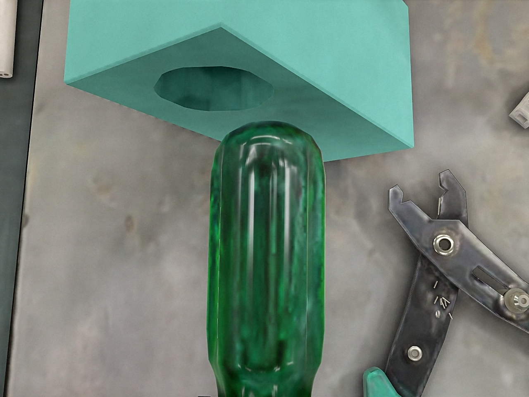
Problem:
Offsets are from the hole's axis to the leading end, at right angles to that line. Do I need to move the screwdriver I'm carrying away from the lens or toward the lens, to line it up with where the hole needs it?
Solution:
I need to move it toward the lens.
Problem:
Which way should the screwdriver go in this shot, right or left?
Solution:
It should go left.
